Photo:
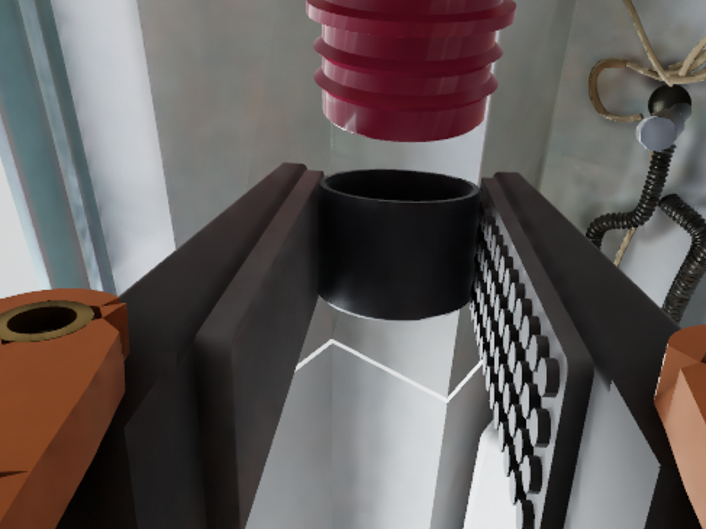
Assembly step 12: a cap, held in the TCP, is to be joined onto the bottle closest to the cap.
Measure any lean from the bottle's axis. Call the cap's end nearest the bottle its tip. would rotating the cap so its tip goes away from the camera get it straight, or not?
no

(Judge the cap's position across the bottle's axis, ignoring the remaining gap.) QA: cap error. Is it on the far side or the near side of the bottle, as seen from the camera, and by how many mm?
Far side, 7.0 mm

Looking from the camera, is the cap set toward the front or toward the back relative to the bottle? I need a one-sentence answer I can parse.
It is set toward the back.

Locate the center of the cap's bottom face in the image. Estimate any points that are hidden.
[398, 183]

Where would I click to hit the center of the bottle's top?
[403, 113]

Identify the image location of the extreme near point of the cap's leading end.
[397, 202]

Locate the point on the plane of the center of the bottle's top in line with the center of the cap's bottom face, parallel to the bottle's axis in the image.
[404, 97]

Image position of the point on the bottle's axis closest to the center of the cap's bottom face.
[397, 203]

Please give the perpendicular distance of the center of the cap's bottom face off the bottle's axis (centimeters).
0.70 cm

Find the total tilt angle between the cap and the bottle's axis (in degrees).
13 degrees
